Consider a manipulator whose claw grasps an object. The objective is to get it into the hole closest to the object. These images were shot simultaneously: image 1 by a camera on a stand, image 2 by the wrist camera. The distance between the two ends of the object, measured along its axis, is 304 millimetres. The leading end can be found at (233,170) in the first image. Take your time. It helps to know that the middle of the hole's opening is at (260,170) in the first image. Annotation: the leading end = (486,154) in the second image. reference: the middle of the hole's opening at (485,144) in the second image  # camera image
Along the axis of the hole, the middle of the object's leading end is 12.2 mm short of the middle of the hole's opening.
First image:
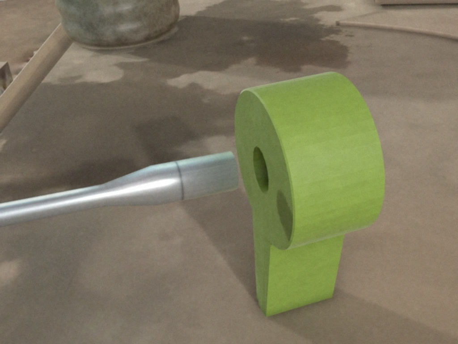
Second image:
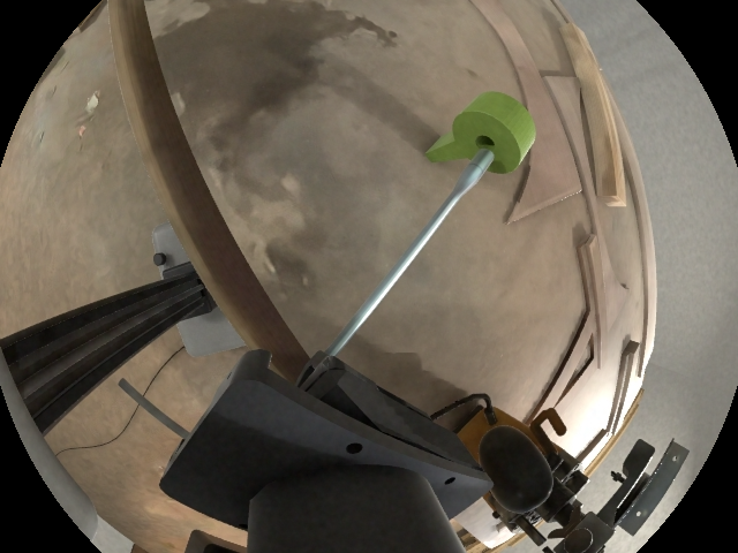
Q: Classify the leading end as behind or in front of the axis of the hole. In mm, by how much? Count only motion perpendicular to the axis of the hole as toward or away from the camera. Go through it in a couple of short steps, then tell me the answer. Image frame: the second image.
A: The second image: leading end at (486,154), hole at (485,144)
The first image: leading end at (233,170), hole at (260,170)
Let g be the gap along the axis, d the offset away from the second image's camera, and s the offset to the right in the second image
s ≈ 6.0 mm
In the second image it looks 6.3 mm out along the axis: 0.74 g + 0.68 d - 0.01 s = 6.3
In the first image it looks -2.3 mm across the axis (down is positive): 0.97 d + 0.24 s = -2.3
Solving: g = 12.1 mm, d = -3.9 mm
So: in front, 3.9 mm
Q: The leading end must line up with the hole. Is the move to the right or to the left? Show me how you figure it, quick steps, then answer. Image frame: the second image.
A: Leading end at (486,154), hole at (485,144)
Gap along the axis ≈ 12.2 mm
Pushed straight in, it lands at (492,146)
Its miss has a component of 7.5 px to the right
Scale that way ≈ 1.25 px/mm
Offset = 7.5 / 1.25 = 6.0 mm
So: left
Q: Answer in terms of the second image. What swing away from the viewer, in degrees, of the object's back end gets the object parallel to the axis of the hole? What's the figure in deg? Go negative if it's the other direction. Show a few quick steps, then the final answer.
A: If it were straight, the object would be seen about 49° from end-on
It's seen about 48° from end-on
Its back end leans 49 - 48 = 1° toward the viewer, so its leading end points away from the viewer
So: +1
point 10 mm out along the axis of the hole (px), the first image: (236,176)
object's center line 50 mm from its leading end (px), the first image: (98,199)
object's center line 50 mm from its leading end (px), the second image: (453,196)
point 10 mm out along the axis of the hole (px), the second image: (479,150)
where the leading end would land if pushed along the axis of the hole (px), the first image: (264,163)
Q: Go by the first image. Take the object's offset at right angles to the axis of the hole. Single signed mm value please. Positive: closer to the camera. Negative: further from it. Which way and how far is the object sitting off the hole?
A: 6.7
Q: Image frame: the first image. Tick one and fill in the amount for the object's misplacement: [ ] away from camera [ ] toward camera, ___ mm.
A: Toward camera, 6.7 mm
